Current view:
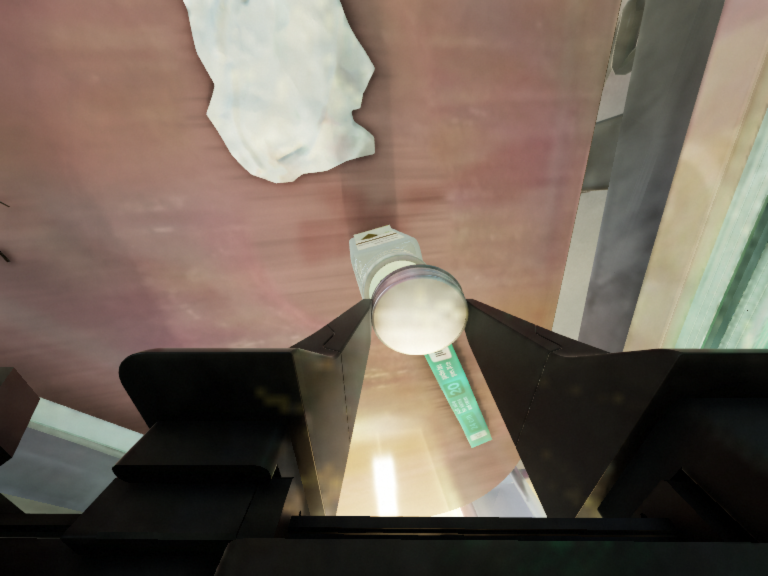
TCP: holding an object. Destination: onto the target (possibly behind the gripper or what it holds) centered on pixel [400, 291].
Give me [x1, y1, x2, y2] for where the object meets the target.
[330, 220, 510, 400]
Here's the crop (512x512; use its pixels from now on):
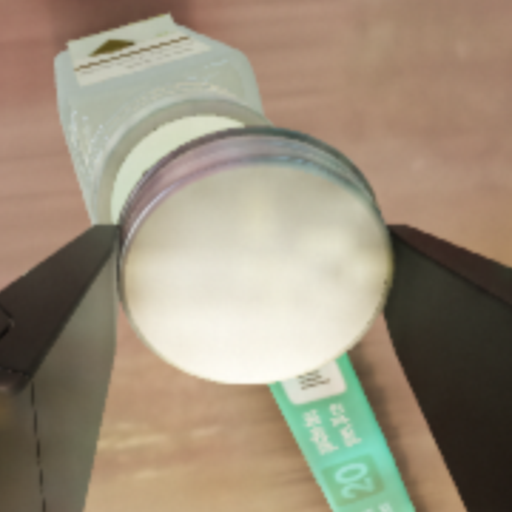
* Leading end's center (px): (246, 247)
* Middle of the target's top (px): (200, 203)
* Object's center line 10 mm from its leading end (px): (253, 281)
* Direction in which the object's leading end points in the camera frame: [0.02, -0.46, 0.89]
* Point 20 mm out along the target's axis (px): (230, 248)
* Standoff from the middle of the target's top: 12.3 mm
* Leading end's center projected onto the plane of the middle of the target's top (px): (227, 220)
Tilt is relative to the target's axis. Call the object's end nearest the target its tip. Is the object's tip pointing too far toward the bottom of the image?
No
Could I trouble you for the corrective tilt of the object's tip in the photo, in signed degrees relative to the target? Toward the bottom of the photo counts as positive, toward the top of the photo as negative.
+8°
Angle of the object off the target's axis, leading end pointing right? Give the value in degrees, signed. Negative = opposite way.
10
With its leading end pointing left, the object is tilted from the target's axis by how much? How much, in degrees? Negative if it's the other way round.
-10
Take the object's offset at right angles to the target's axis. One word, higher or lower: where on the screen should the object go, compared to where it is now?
higher
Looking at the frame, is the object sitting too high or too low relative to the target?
Too low
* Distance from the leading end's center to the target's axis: 6.4 mm
